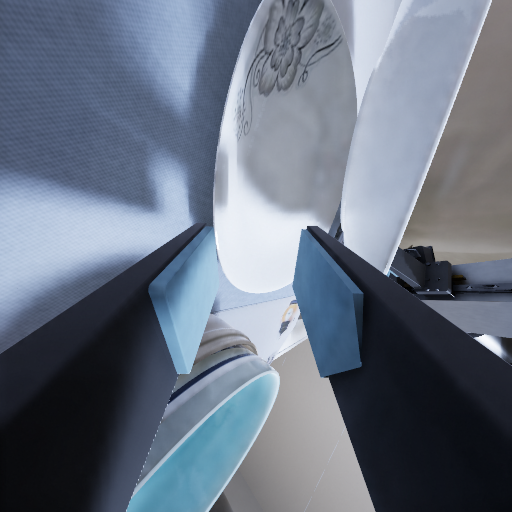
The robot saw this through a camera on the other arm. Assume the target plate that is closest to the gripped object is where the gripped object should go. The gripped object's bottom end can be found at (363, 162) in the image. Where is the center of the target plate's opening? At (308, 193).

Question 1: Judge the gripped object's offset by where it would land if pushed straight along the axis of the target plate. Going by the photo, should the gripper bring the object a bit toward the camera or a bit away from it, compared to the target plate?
A bit toward the camera, 13.0 mm.
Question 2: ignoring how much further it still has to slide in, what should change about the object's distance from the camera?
make it closer
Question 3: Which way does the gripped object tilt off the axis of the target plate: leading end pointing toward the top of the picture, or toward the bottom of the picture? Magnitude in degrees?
Down, 4.3 degrees
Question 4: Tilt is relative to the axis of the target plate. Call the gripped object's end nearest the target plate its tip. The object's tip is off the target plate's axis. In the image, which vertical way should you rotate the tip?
Up
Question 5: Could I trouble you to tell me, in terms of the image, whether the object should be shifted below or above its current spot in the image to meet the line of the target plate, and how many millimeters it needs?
Below, 26.8 mm
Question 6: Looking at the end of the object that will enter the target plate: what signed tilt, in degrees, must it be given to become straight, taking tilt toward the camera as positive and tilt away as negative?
-4.4°
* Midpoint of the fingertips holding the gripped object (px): (372, 250)
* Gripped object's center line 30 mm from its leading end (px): (413, 159)
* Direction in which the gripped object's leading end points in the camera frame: [-0.78, -0.26, 0.57]
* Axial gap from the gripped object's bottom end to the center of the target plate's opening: 36.3 mm
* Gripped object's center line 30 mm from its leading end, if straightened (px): (411, 163)
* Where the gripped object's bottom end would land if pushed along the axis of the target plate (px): (320, 162)
